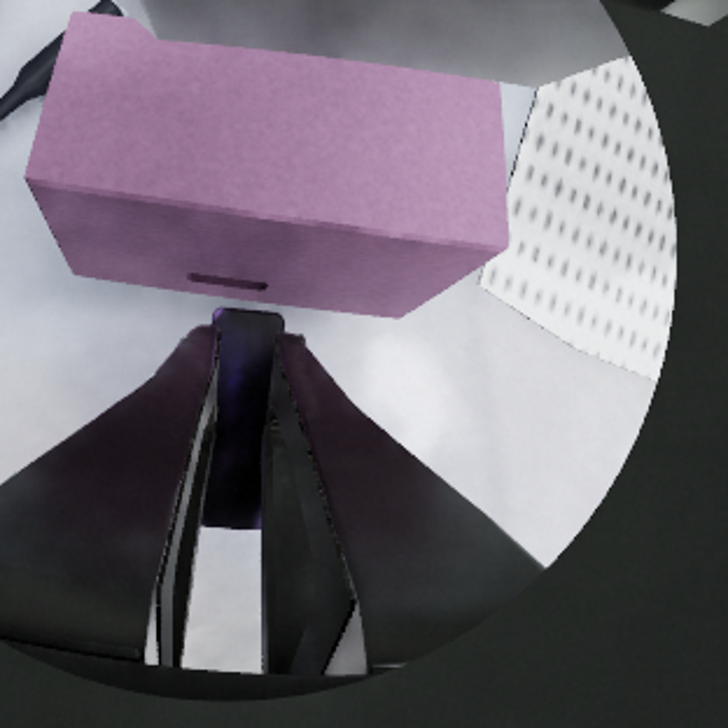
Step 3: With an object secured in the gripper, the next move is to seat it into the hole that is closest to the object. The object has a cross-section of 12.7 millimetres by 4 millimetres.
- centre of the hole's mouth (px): (227, 282)
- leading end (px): (249, 309)
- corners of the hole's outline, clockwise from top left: (187, 272), (269, 283), (264, 291), (186, 280)
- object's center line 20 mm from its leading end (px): (238, 423)
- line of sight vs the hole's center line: 75°
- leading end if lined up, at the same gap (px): (223, 309)
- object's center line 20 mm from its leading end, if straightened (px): (236, 424)
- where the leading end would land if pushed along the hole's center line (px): (252, 282)
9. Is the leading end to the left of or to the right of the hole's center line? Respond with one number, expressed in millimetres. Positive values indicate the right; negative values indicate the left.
+4.4
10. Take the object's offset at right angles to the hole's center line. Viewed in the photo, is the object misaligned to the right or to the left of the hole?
Right
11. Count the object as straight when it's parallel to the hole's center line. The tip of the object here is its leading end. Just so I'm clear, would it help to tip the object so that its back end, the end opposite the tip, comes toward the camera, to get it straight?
Yes
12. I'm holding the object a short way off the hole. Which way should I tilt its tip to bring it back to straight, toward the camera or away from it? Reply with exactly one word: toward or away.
away
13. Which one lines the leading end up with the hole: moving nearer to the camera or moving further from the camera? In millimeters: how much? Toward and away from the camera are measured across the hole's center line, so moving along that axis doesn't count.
2.0 mm further
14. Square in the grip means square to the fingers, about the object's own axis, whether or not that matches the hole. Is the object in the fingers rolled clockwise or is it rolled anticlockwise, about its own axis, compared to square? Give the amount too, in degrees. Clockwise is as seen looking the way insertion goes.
1° clockwise
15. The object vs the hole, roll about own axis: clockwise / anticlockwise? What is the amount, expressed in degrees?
3° anticlockwise
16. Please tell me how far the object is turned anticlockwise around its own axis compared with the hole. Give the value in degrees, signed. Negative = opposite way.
+3
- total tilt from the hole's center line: 9°
